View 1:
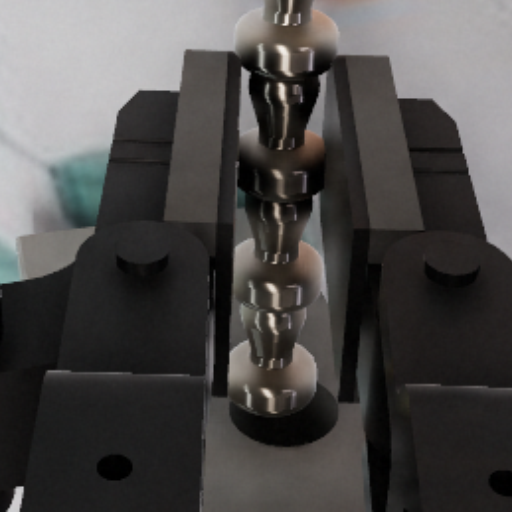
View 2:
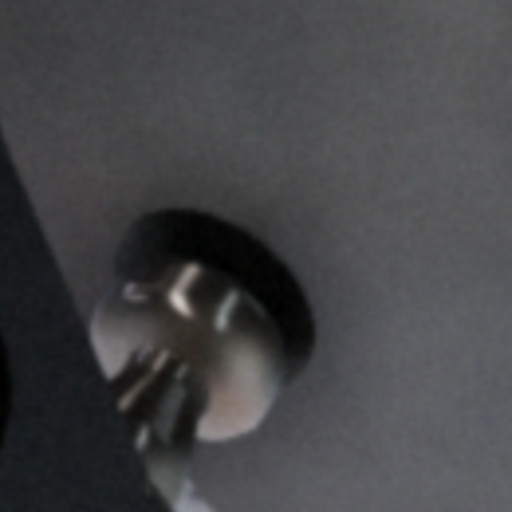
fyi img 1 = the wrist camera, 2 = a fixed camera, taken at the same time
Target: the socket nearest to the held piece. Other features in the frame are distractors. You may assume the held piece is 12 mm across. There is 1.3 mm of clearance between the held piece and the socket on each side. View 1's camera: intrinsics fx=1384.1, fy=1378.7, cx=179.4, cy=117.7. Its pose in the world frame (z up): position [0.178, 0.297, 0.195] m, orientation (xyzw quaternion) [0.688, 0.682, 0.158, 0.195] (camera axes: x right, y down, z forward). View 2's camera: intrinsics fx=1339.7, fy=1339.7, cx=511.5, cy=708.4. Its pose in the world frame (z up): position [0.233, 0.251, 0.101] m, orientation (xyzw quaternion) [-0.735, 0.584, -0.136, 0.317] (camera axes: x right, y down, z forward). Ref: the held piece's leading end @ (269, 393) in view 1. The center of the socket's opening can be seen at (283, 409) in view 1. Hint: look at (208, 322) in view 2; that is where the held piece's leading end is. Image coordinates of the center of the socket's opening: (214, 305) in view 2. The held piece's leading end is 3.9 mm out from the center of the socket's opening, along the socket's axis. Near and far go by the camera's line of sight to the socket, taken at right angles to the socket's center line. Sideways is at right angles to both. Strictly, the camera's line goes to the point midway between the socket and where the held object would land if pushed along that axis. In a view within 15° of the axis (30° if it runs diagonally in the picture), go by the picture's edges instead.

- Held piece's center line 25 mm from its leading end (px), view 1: (277, 229)
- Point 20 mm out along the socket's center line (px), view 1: (286, 286)
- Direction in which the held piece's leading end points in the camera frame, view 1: [-0.01, 0.90, 0.44]
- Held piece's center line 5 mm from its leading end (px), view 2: (175, 373)
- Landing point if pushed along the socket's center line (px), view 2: (231, 287)
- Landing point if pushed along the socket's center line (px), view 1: (269, 416)
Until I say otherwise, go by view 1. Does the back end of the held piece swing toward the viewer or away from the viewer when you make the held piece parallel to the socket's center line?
Toward
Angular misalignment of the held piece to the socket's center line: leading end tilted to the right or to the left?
Left
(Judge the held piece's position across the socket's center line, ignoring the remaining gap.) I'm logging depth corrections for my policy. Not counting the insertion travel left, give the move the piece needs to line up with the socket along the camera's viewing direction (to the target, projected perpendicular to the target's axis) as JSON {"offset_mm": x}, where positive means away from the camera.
{"offset_mm": 2}
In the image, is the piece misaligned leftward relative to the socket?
Yes
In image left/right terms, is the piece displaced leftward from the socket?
Yes
